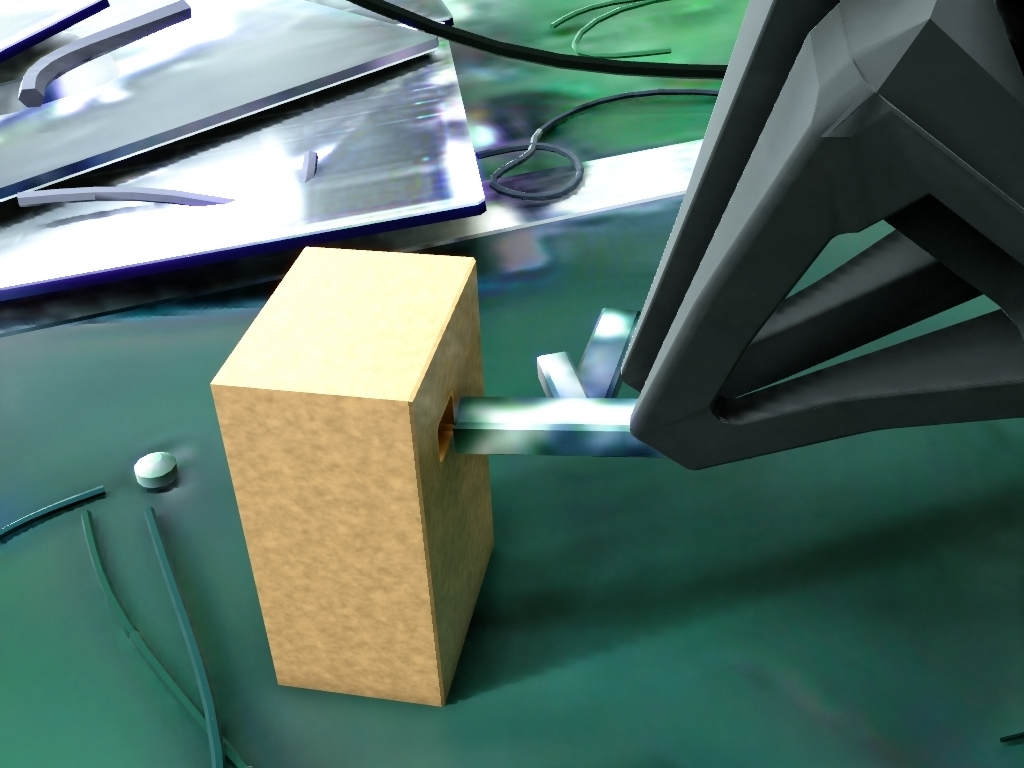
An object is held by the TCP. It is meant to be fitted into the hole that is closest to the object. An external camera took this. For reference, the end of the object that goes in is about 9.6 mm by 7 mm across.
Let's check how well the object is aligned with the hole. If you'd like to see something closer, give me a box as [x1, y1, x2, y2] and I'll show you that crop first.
[390, 290, 640, 540]
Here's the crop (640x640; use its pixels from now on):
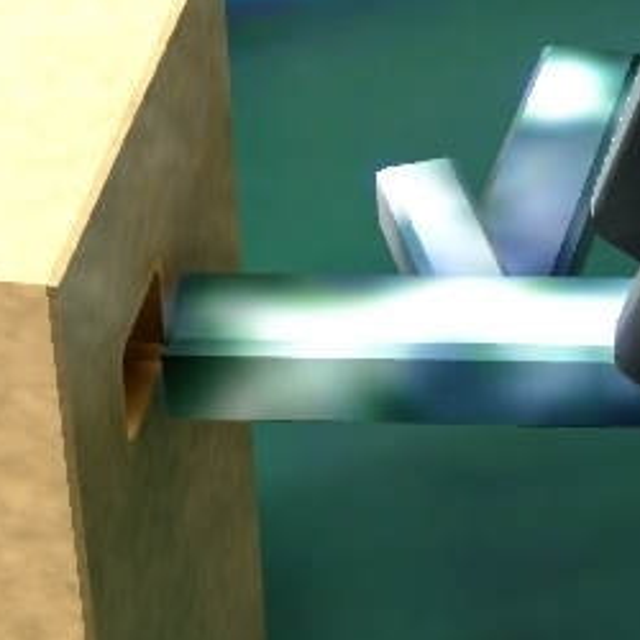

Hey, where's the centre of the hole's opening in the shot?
(144, 355)

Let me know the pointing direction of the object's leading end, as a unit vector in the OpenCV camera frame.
[-0.98, -0.04, 0.17]

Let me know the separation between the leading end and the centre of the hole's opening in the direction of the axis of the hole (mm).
1

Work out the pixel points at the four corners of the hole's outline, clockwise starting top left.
(158, 264), (165, 354), (129, 448), (120, 355)

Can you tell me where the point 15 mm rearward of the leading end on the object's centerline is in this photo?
(387, 355)

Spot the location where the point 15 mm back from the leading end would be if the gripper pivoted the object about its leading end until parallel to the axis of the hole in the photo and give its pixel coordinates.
(387, 364)

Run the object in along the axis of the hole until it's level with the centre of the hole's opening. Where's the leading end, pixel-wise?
(161, 344)

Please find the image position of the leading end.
(171, 344)

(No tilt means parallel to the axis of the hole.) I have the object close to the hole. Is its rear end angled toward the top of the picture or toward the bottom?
Top

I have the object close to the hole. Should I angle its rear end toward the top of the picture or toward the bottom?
Bottom

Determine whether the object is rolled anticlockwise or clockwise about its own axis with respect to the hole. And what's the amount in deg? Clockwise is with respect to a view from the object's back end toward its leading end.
1° anticlockwise

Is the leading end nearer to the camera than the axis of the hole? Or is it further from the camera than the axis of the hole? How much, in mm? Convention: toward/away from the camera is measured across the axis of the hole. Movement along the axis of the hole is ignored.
5 mm further
